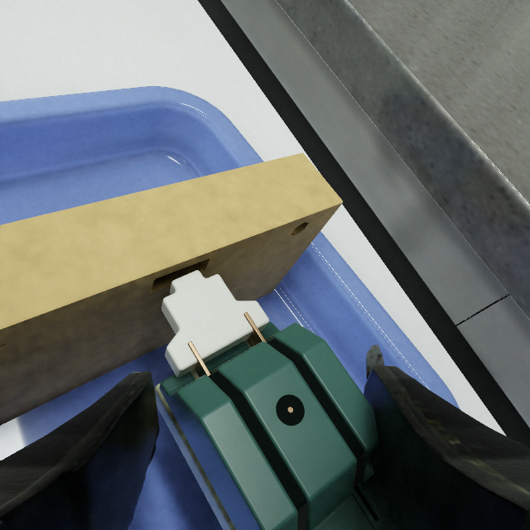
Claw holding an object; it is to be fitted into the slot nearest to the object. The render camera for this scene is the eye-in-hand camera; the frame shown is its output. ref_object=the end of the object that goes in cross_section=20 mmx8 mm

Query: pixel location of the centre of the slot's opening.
(180, 275)
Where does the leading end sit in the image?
(183, 280)
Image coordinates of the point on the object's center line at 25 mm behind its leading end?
(224, 346)
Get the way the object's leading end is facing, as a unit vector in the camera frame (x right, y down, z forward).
[-0.55, -0.79, 0.29]
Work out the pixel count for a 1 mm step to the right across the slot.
3.1
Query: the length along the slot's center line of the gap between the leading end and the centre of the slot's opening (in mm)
3.2
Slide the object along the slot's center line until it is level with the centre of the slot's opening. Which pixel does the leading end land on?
(178, 272)
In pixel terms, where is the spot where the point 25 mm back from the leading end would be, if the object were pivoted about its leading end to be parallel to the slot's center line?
(225, 345)
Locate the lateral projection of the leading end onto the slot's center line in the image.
(185, 283)
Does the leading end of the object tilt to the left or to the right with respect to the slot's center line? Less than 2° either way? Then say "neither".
neither
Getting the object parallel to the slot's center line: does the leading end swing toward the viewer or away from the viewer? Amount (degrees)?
0°
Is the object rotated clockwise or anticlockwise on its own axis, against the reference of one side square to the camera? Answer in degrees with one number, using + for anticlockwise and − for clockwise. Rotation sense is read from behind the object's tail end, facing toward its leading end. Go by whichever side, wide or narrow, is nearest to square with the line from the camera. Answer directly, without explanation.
-20
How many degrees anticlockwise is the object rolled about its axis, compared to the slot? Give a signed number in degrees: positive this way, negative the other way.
7
